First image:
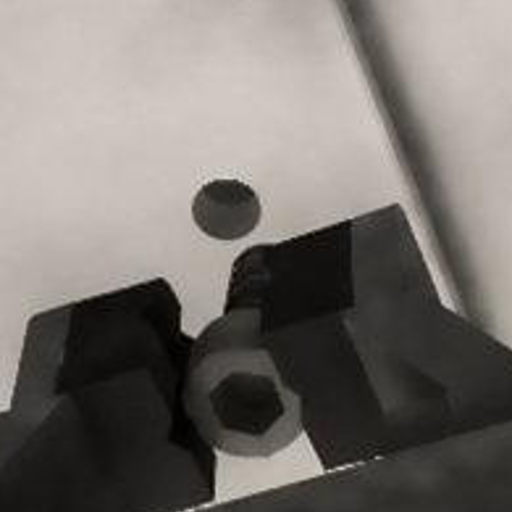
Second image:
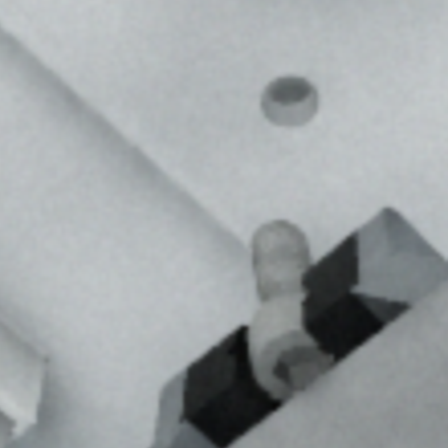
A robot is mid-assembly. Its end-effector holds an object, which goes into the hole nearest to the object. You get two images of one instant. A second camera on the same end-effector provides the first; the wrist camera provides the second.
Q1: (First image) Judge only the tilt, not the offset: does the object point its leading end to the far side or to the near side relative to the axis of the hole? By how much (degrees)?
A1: far side, 5°
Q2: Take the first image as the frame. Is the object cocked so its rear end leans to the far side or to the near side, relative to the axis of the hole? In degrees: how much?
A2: near side, 5°
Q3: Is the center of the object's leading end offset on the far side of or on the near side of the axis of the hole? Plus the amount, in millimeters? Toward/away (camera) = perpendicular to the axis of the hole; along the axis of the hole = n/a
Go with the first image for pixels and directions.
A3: near side, 8.3 mm
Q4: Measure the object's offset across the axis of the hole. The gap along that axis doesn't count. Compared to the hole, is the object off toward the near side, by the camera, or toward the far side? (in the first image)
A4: Toward the near side, 8.3 mm.
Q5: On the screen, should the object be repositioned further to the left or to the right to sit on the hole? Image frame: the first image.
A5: It should be repositioned further to the left.
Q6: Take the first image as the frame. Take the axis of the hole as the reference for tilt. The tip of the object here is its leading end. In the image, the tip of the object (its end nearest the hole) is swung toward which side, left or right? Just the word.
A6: right
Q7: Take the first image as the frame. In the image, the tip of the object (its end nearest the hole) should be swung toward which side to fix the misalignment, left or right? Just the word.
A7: left
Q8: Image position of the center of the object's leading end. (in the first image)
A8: x=266, y=274
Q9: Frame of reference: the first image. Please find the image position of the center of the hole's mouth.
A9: x=226, y=210
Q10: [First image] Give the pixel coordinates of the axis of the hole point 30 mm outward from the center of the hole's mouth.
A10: x=213, y=343
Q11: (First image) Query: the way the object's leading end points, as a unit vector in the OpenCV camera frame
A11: [0.09, -0.29, 0.95]
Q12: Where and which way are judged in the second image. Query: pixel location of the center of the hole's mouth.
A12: x=290, y=102
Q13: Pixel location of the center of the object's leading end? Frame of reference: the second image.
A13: x=278, y=243
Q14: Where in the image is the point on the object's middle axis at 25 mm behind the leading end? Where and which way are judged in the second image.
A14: x=299, y=351
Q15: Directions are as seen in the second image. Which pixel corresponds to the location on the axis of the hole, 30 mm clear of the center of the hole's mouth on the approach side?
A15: x=299, y=192
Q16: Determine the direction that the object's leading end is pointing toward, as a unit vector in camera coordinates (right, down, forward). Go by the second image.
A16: [-0.07, -0.61, 0.79]
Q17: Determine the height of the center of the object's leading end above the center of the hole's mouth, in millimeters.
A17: 27.5 mm
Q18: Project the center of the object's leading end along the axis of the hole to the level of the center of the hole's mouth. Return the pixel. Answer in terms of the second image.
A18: x=272, y=157
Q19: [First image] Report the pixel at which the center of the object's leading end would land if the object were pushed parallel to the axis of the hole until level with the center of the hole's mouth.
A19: x=273, y=157
